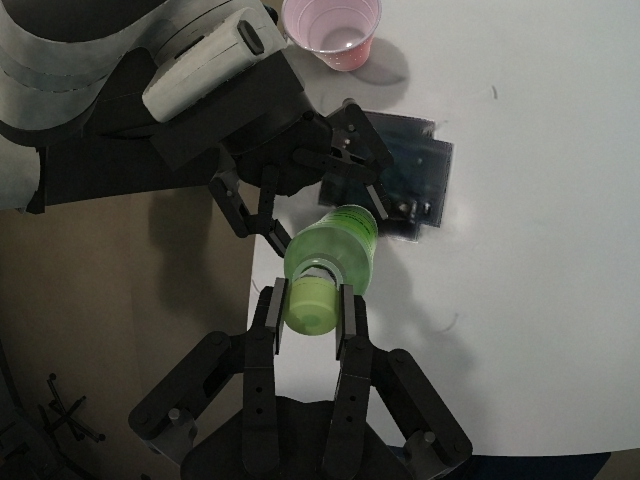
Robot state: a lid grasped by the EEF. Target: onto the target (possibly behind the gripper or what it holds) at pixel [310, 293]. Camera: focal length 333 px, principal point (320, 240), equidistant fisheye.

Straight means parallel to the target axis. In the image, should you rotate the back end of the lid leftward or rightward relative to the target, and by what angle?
Leftward, 8°

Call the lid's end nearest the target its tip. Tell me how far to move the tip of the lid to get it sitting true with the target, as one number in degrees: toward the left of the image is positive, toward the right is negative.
-8°

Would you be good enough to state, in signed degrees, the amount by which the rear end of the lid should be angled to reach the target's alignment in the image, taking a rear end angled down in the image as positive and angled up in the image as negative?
-26°

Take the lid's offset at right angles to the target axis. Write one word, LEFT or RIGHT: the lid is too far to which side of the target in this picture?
RIGHT

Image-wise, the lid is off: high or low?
High
